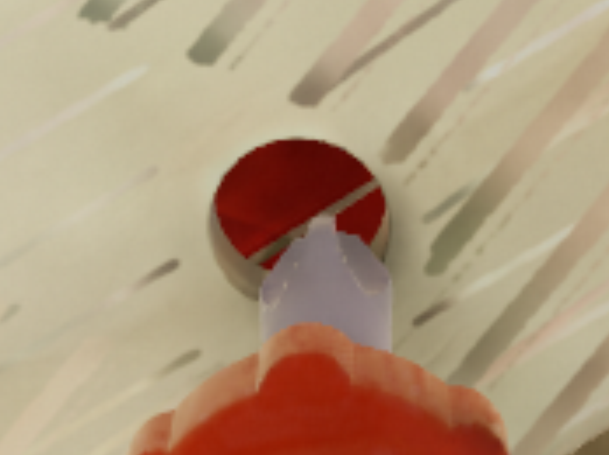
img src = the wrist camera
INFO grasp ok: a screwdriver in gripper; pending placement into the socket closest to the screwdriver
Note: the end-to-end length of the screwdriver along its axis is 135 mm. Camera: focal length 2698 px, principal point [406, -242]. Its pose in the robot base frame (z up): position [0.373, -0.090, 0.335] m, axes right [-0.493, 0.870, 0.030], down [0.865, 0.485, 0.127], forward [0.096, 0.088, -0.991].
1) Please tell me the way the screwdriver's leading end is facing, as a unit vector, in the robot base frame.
[0.00, 0.00, -1.00]

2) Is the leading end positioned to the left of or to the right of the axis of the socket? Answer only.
right

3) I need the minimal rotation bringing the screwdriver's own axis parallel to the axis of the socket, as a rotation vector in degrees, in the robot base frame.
[0, 0, 0]

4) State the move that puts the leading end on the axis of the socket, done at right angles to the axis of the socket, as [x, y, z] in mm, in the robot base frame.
[-0.2, -2.7, 0.0]

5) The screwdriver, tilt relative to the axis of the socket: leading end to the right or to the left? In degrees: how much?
0°

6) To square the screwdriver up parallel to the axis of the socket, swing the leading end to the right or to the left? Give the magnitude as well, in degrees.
0°

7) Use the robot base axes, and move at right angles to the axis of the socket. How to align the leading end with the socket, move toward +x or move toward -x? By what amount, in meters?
-x, 0.0002 m

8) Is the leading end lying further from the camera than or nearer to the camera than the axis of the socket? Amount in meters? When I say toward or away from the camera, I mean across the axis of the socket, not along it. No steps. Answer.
further, 0.0015 m

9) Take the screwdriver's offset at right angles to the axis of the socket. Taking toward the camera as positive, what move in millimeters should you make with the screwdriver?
1.5 mm

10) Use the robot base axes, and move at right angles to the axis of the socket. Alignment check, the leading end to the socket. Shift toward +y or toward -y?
-y

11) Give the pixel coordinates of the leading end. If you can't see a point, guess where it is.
[326, 244]

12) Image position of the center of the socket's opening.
[298, 225]

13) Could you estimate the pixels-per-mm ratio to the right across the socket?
12.2

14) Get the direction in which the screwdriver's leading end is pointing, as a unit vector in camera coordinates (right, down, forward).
[-0.03, -0.13, 0.99]

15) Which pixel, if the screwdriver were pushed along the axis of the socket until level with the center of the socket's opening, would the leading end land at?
[326, 243]
